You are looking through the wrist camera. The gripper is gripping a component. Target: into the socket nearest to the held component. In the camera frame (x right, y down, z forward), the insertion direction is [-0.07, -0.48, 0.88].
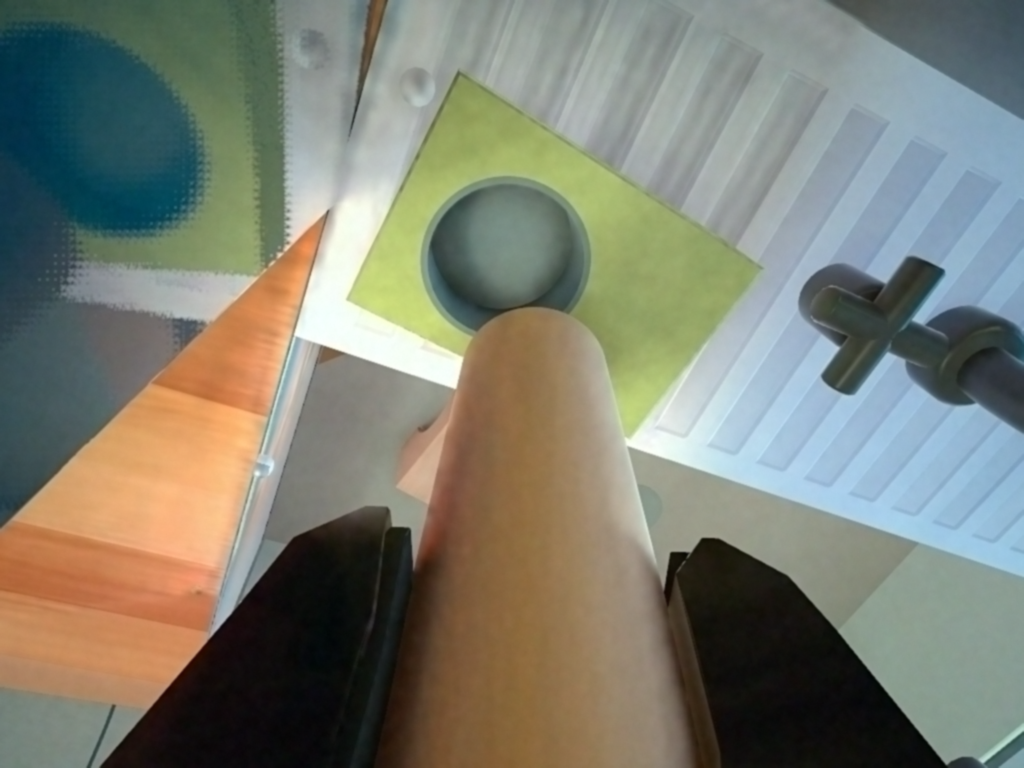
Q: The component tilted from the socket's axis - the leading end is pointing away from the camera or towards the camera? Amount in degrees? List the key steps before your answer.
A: If it were straight, the component would be seen about 28° from end-on
It's seen about 27° from end-on
Its rear end leans 28 - 27 = 1° towards the camera, so its leading end points away from the camera
Final answer: away, 1 degree
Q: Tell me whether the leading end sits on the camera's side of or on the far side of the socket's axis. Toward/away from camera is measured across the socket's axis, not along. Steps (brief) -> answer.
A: Leading end at (533, 375), socket at (506, 264)
Gap along the axis ≈ 15.3 mm
Pushed straight in, it lands at (526, 343)
Its miss has a component of 81.1 px away from the camera
Scale that way ≈ 4.33 px/mm
Offset = 81.1 / 4.33 = 18.7 mm
Final answer: far side
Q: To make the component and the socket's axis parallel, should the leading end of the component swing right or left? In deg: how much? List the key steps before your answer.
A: Leading end at (533, 375)
50 mm back along its center line: (535, 548)
If it were straight, that would be at (573, 553)
The difference has a component of 36.7 px left
At about 7.72 px/mm, that's 36.7 / 7.72 = 4.8 mm
Its rear end leans asin(4.8 / 50) = 6° that way, so its leading end points right
Final answer: left, 6 degrees
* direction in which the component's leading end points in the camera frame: [0.03, -0.46, 0.89]
